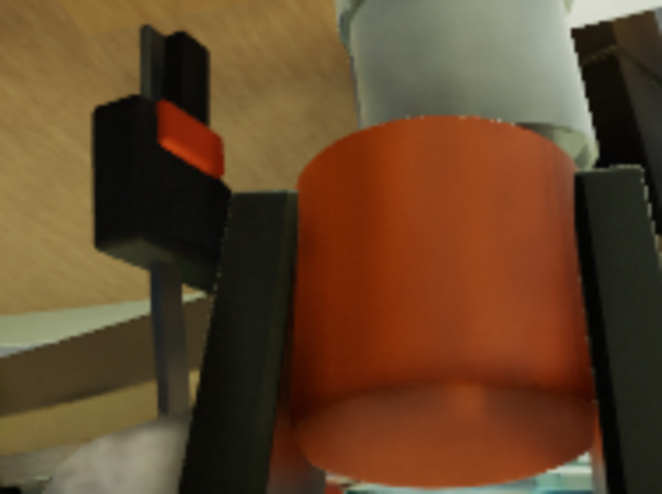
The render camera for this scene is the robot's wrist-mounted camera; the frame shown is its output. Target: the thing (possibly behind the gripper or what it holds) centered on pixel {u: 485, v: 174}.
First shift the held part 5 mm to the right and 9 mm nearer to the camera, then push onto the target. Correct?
No. That move goes the wrong way. Tilt the held part's back end 5.3° to the right and 11.8° further from the camera, pivoting on its leading end. Move the held part 5 mm to the right and 9 mm further from the camera. Then slide it straight on.
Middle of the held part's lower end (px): (439, 199)
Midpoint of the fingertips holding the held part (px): (447, 246)
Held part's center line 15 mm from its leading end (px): (444, 338)
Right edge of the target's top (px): (598, 153)
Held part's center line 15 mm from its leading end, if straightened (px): (463, 347)
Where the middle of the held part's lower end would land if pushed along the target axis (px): (431, 150)
